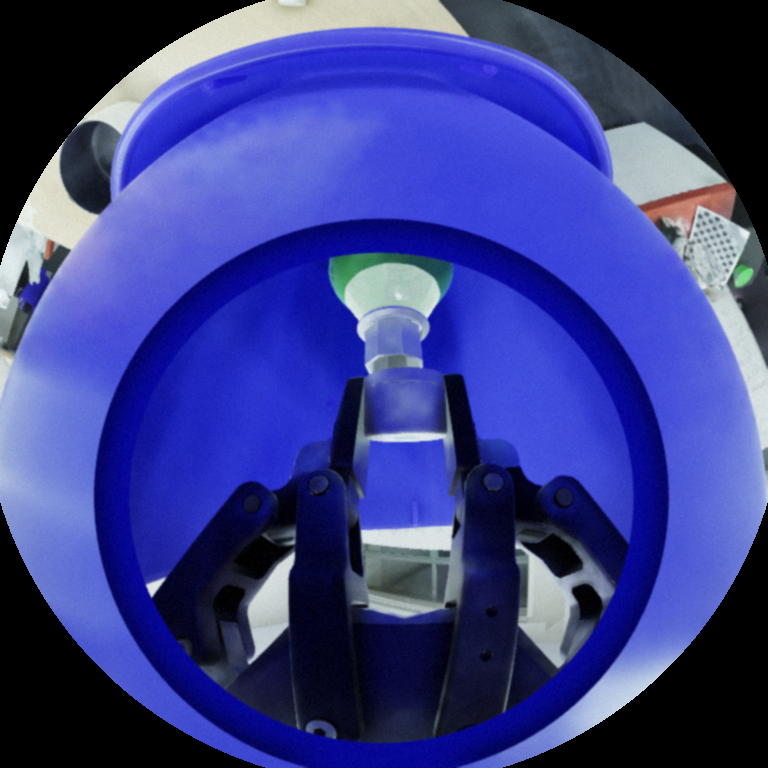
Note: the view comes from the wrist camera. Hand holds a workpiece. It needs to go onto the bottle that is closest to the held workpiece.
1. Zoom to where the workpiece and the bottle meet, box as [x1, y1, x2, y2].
[290, 260, 490, 460]
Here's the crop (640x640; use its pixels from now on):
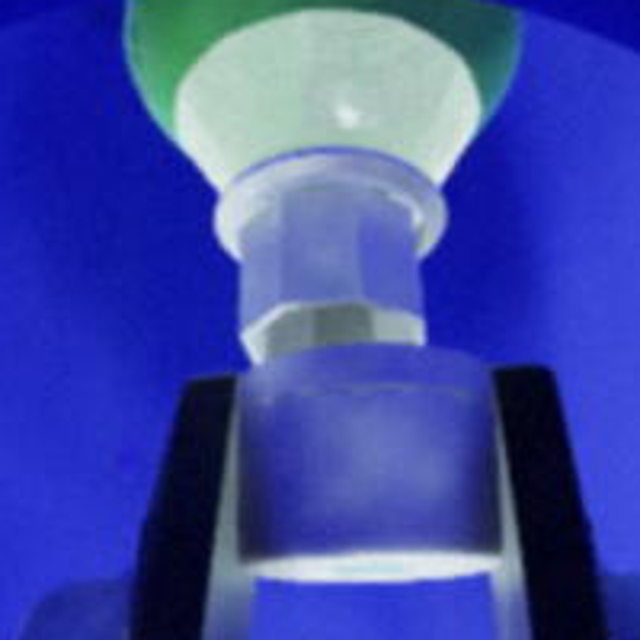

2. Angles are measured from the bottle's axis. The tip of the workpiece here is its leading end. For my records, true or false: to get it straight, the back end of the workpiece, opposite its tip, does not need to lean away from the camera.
True

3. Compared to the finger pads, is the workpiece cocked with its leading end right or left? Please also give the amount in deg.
0°

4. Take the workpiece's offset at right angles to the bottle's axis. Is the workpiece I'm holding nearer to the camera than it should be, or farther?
It's nearer than it should be.
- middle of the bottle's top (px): (335, 344)
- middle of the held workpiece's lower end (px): (367, 385)
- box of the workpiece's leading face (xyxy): [235, 338, 498, 421]
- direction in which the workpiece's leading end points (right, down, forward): [-0.01, -0.95, 0.30]
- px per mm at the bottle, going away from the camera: 3.5
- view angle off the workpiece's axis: 72°
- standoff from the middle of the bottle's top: 10.9 mm
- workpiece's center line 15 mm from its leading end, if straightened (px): (373, 514)
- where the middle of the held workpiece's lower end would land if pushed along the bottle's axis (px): (363, 301)
